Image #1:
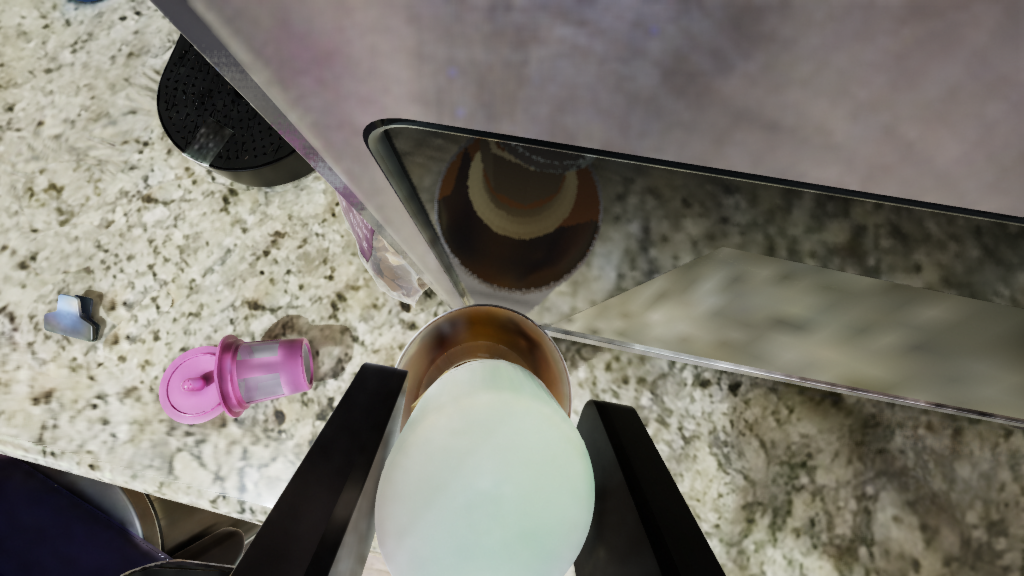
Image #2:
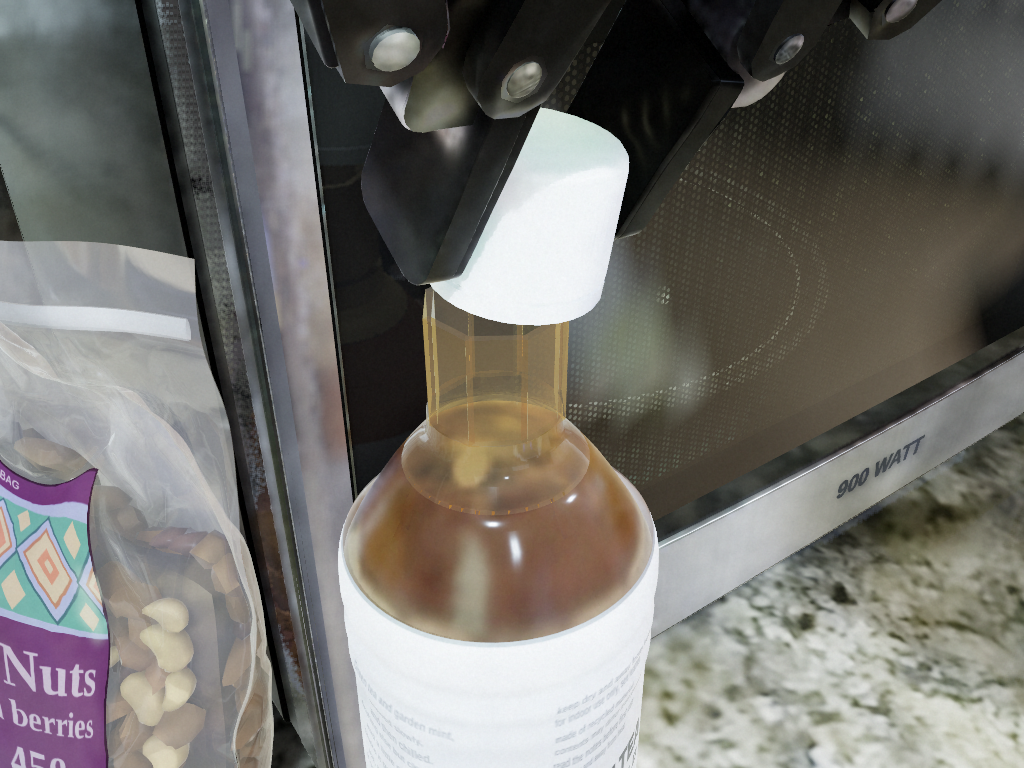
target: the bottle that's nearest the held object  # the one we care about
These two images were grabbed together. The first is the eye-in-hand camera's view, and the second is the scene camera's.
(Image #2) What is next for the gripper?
Swing the held object's tail end 8° to the left, pivoting on its leading end. Shift the held object 3.1 mm to the left and 1.8 mm nearer to the camera. Then slide it straight on.
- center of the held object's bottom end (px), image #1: (485,438)
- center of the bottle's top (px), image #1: (469,429)
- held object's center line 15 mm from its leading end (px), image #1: (491,469)
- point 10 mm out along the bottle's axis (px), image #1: (465,440)
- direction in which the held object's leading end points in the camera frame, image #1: [-0.13, 0.06, 0.99]
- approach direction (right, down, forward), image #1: [-0.04, 0.17, 0.99]
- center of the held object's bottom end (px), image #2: (513,276)
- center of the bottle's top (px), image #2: (495,302)
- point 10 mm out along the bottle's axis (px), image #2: (494,248)
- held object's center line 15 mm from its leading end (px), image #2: (526,193)
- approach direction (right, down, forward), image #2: [0.00, 0.82, 0.57]
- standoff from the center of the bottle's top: 3.9 mm
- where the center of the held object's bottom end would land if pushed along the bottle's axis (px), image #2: (513,297)
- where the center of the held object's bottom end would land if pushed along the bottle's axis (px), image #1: (486,434)
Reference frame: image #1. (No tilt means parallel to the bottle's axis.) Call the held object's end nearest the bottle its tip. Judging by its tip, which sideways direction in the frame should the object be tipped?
Right
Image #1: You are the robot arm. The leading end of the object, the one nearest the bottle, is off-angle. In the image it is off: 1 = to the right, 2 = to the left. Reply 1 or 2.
2
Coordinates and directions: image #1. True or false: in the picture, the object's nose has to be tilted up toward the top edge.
False
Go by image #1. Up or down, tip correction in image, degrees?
Down 6°
